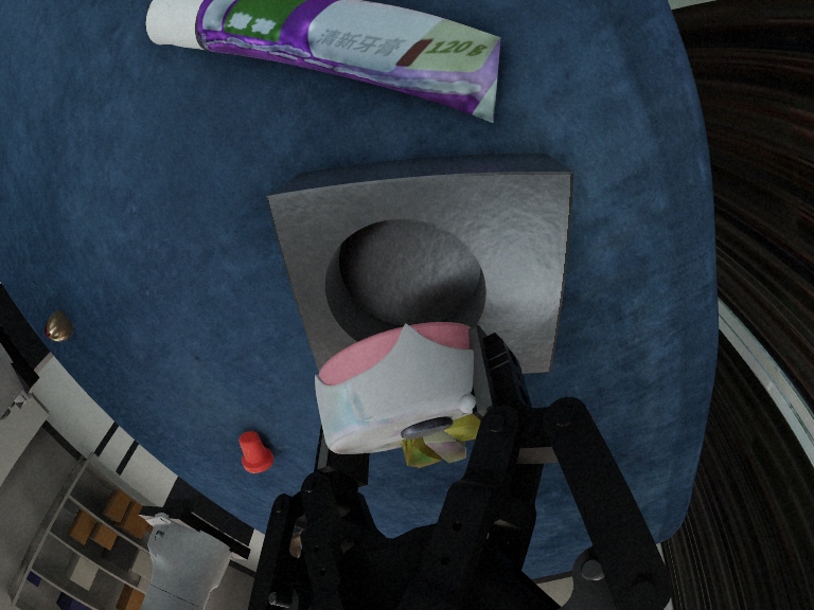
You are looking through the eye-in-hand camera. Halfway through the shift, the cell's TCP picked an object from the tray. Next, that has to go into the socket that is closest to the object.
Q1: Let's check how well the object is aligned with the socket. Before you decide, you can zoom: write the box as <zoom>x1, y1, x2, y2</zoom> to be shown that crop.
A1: <zoom>120, 100, 580, 560</zoom>
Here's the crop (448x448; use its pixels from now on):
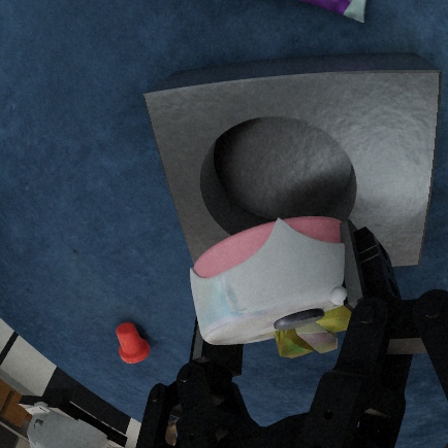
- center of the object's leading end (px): (272, 254)
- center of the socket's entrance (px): (277, 191)
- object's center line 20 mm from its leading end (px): (285, 299)
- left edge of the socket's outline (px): (199, 179)
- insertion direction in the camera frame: [0.08, -0.55, 0.83]
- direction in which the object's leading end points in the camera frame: [-0.27, -0.84, 0.47]
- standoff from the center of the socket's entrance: 25.6 mm
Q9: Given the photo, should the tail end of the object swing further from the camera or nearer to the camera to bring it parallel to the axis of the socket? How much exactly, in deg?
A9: 25° nearer
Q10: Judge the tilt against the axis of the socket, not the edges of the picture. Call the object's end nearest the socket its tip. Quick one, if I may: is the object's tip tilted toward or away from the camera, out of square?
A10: Toward
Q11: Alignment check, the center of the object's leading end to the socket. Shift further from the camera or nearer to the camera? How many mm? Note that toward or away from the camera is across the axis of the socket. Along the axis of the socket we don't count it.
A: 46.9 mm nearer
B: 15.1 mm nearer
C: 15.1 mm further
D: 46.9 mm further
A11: B
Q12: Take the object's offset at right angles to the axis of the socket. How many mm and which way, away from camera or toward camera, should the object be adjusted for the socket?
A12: 15.1 mm toward the camera.
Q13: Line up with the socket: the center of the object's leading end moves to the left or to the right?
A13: left
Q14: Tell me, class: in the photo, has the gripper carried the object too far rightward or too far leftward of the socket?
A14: It has carried it too far rightward.
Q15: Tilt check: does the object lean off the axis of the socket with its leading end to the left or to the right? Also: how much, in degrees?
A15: 23° left
